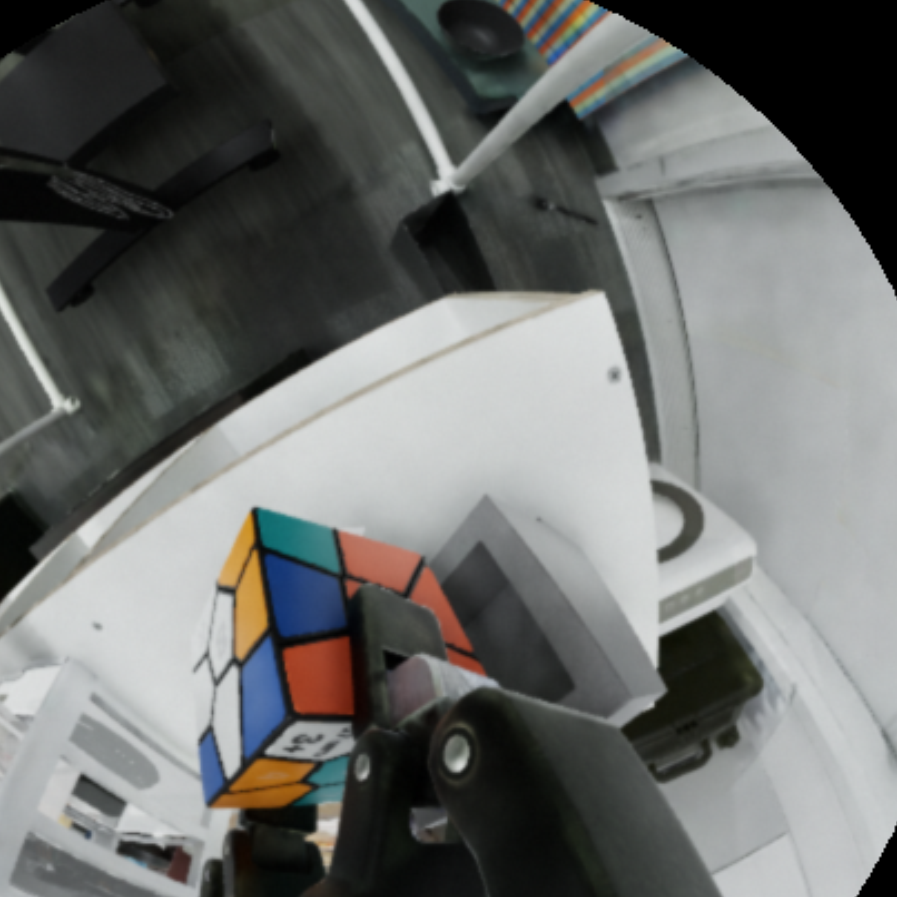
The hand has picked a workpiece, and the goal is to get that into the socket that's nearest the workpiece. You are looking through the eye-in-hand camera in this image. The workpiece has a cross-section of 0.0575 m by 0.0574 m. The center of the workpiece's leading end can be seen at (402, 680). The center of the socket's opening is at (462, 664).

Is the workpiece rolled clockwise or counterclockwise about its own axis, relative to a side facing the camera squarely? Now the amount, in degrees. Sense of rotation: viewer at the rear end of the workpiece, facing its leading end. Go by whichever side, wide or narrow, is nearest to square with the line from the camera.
counterclockwise, 34 degrees
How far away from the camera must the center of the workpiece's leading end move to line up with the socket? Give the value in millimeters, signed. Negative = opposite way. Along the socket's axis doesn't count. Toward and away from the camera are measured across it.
-3
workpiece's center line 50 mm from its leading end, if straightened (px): (250, 669)
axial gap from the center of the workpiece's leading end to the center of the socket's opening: 24 mm
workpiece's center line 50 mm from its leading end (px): (250, 668)
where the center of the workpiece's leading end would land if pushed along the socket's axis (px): (454, 681)
